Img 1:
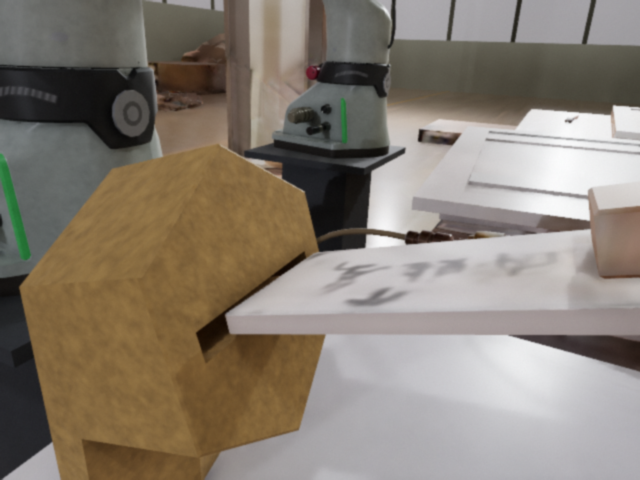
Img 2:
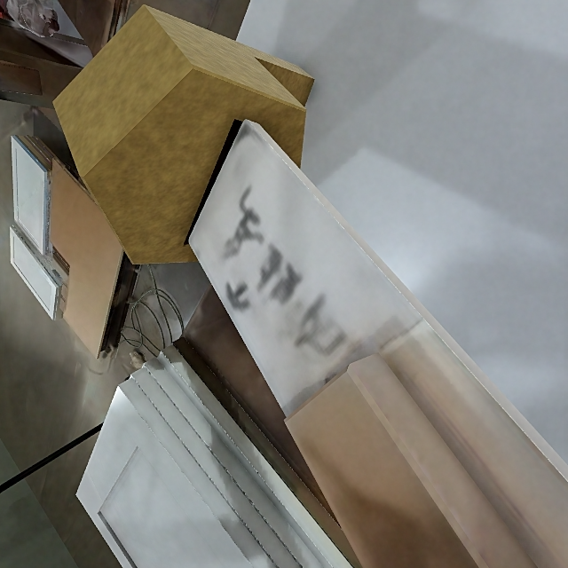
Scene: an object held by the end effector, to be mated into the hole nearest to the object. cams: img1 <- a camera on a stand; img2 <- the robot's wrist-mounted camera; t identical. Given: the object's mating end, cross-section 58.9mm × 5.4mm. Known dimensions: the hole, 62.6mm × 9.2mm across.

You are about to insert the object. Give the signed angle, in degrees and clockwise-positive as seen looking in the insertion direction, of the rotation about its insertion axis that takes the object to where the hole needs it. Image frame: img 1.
-3°
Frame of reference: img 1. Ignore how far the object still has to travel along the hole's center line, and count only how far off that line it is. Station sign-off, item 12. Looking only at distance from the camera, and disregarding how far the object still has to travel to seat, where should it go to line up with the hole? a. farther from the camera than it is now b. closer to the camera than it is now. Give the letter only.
b
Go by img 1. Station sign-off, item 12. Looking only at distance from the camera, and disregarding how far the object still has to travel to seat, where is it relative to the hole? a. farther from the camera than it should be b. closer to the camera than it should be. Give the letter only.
a
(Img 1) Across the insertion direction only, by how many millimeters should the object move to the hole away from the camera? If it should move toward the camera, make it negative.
-3.8 mm
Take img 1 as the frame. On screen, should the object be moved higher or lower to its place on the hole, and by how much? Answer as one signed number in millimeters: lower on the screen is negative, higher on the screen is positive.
-3.4 mm
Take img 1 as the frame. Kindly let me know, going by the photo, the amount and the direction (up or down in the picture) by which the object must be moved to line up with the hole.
Down, 3.4 mm
